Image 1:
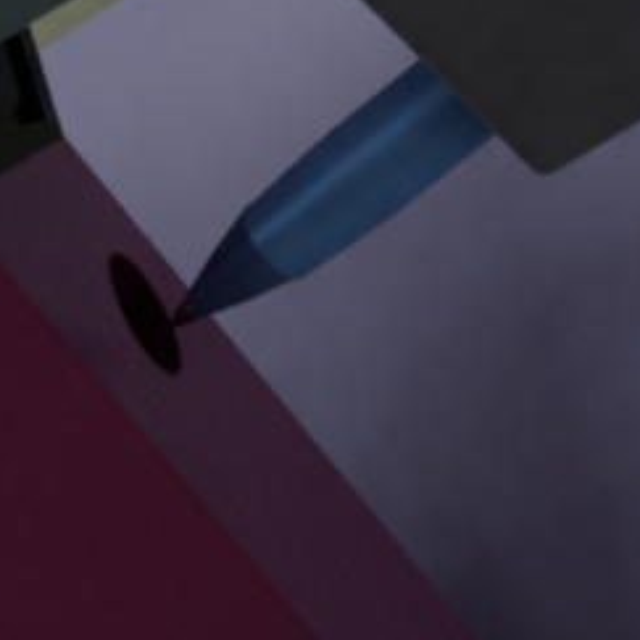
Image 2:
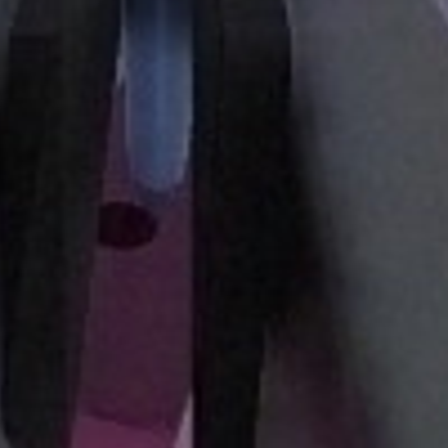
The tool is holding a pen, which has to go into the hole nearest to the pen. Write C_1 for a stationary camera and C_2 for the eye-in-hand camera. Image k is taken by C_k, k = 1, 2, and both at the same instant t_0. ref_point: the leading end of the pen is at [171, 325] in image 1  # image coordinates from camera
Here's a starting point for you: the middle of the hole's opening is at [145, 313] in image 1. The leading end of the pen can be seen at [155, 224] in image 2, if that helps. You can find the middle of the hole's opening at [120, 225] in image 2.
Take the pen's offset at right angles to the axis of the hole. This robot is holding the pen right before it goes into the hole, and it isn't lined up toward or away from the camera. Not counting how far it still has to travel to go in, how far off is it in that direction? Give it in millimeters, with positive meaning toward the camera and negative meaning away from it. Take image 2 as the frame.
+3 mm

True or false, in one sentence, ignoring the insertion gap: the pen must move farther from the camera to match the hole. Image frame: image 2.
True, it must move farther from the camera.

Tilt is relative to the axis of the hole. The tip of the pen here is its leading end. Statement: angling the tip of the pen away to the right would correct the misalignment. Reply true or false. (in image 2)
false

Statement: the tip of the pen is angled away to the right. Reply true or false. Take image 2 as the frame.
true

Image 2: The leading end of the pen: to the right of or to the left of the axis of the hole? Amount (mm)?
Right, 4 mm

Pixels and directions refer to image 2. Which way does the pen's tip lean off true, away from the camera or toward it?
Away

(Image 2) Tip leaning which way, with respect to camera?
Away from the camera.
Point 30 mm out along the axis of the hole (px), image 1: [545, 99]
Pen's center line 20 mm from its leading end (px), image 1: [401, 138]
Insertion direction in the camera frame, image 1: [-0.88, 0.47, 0.11]
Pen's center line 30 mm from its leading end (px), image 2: [156, 21]
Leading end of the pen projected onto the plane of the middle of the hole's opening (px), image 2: [154, 241]
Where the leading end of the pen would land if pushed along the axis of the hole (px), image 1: [137, 343]
